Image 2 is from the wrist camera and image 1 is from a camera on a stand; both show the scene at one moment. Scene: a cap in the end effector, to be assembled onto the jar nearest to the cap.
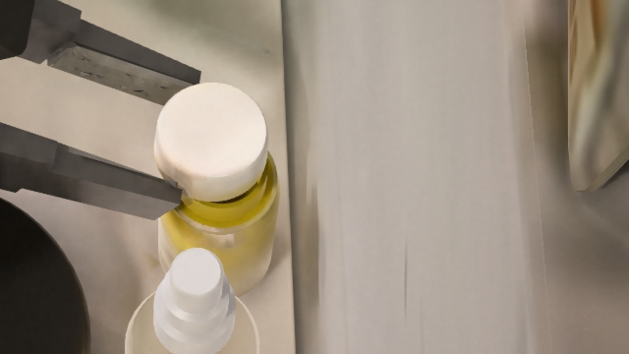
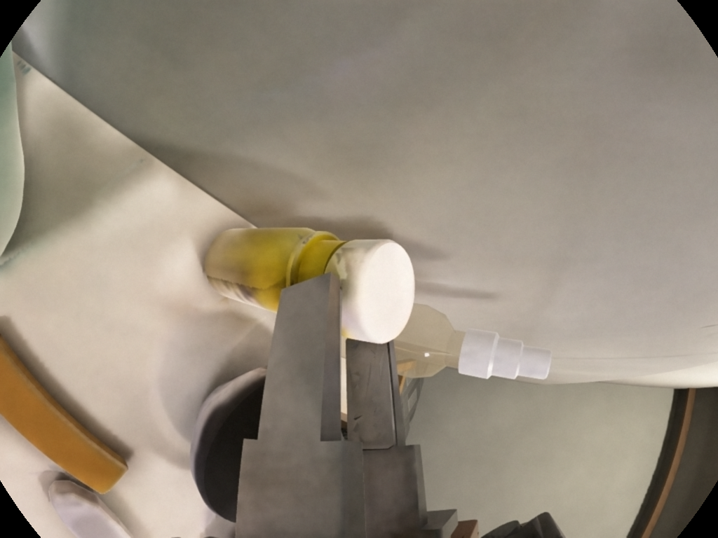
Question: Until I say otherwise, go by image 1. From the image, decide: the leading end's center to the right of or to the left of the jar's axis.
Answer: Left

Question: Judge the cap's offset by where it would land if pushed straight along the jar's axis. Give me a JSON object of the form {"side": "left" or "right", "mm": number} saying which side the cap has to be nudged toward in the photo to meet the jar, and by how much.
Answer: {"side": "right", "mm": 3.4}

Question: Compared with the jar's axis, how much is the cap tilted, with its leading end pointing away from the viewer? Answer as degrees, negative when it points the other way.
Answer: -6

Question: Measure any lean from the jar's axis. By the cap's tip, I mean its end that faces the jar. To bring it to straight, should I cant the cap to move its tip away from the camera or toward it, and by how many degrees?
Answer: Tip away from the camera, 6°

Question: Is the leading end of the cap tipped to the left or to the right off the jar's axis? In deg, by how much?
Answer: 1 degree left

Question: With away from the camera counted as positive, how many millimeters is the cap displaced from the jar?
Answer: 1.2 mm

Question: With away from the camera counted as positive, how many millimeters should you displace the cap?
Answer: -1.2 mm

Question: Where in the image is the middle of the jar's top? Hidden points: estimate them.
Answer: x=221, y=164

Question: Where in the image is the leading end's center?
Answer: x=210, y=153

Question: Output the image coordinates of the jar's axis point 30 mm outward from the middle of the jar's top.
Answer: x=225, y=124

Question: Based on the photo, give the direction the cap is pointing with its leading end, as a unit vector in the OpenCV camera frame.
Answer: [-0.09, 0.45, 0.89]

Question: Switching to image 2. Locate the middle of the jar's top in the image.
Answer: x=347, y=279

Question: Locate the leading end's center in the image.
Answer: x=355, y=289

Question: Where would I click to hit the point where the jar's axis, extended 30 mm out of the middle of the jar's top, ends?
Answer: x=432, y=290

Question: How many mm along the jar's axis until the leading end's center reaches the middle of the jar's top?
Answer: 5.2 mm

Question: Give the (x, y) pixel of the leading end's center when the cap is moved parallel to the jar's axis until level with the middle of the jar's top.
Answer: x=342, y=287

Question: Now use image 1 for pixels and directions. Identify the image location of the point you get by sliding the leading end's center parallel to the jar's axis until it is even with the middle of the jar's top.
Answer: x=209, y=159

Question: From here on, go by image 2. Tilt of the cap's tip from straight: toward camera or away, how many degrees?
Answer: Away, 5°

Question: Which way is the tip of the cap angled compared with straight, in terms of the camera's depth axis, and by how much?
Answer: Away from the camera, 5°
